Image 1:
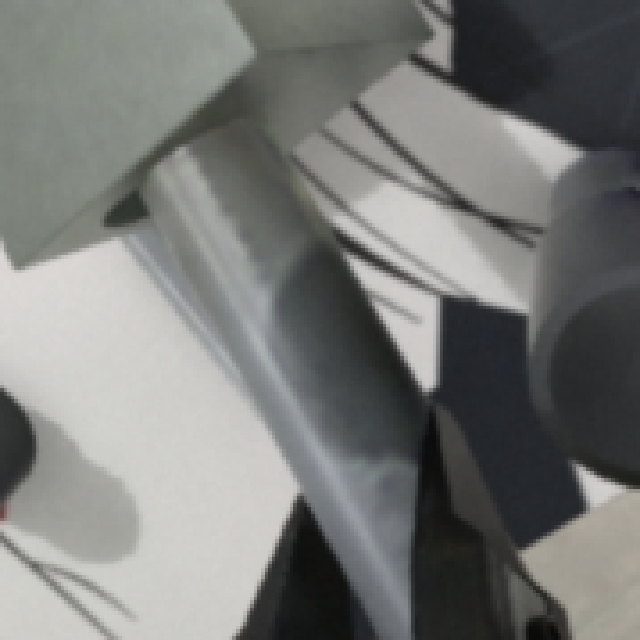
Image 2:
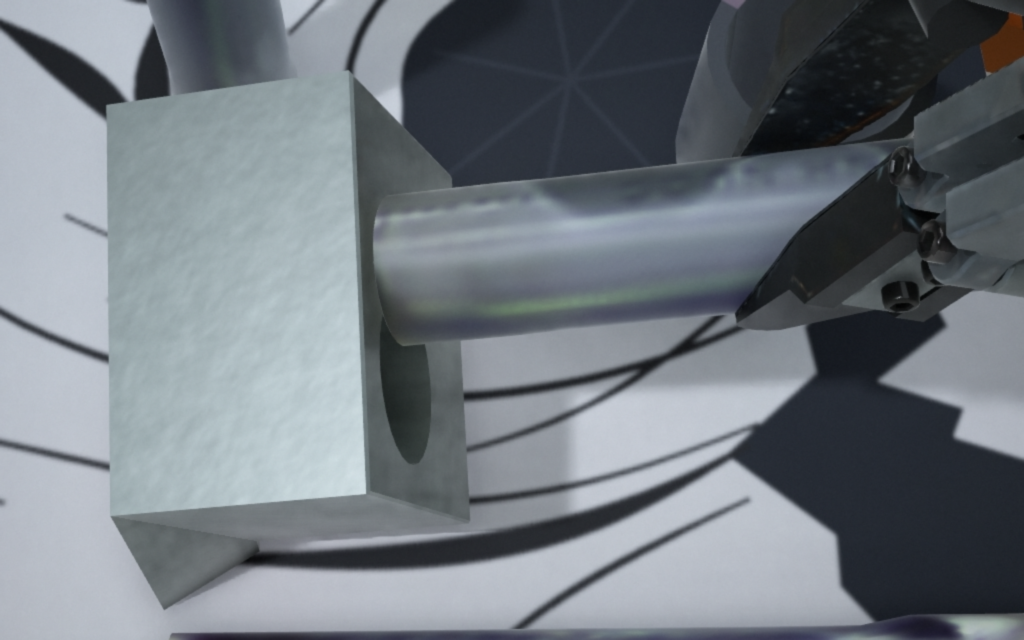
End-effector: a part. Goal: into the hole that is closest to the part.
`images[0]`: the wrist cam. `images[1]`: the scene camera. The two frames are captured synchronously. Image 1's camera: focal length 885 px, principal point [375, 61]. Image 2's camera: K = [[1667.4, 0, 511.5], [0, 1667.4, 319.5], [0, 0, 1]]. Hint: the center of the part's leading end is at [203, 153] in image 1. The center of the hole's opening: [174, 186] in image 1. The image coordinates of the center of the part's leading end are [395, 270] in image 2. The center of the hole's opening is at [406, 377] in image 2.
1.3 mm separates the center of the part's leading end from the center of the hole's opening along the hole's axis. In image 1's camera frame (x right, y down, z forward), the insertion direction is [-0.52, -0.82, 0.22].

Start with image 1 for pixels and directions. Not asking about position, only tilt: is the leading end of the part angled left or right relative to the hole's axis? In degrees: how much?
0 deg
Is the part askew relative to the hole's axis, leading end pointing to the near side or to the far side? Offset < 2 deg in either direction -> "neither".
neither
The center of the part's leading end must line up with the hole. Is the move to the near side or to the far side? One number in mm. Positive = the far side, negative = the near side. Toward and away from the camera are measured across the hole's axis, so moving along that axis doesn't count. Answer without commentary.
17.5
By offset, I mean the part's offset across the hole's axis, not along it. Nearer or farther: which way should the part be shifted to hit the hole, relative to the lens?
Farther
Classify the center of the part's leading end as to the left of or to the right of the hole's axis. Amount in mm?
right, 7.7 mm
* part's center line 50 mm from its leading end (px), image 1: [342, 402]
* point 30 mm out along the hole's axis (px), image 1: [248, 319]
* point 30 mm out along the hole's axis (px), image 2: [573, 360]
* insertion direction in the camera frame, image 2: [-0.97, 0.10, 0.21]
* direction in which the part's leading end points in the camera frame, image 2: [-0.97, 0.09, 0.21]
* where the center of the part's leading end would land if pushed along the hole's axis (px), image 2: [388, 271]
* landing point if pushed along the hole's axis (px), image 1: [200, 147]
